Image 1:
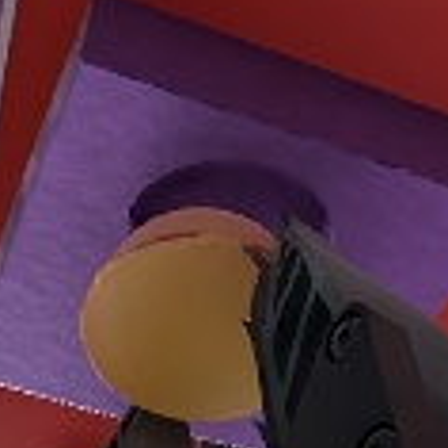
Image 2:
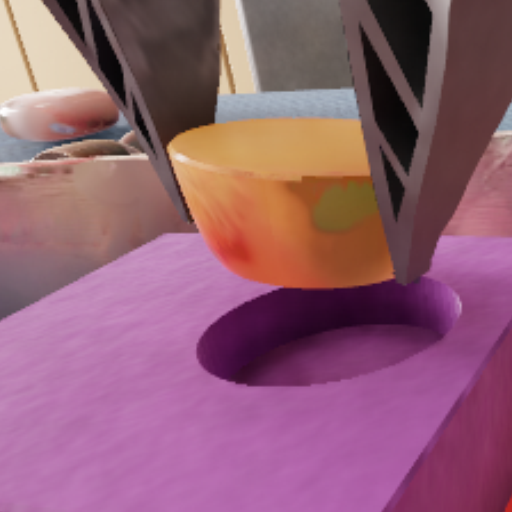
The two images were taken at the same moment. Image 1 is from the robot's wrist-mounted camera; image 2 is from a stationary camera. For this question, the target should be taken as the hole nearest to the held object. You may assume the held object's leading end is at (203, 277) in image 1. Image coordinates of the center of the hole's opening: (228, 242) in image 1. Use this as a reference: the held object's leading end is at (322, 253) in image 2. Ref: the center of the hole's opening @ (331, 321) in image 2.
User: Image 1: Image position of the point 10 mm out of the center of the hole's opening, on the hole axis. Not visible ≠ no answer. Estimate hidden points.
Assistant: (228, 280)
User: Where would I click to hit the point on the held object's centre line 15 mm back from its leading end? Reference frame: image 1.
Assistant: (200, 330)
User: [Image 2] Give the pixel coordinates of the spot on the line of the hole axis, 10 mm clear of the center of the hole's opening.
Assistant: (318, 259)
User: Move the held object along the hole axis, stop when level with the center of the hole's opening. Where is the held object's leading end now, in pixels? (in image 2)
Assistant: (334, 309)
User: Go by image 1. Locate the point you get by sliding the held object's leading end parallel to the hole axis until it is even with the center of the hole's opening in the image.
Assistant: (204, 242)
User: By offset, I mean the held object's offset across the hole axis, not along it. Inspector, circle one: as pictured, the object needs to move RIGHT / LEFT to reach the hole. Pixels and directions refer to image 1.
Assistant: Right
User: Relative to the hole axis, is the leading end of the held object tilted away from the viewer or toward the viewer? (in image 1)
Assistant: Away
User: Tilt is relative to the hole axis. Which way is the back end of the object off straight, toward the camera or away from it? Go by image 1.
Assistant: Toward the camera, by 9°.
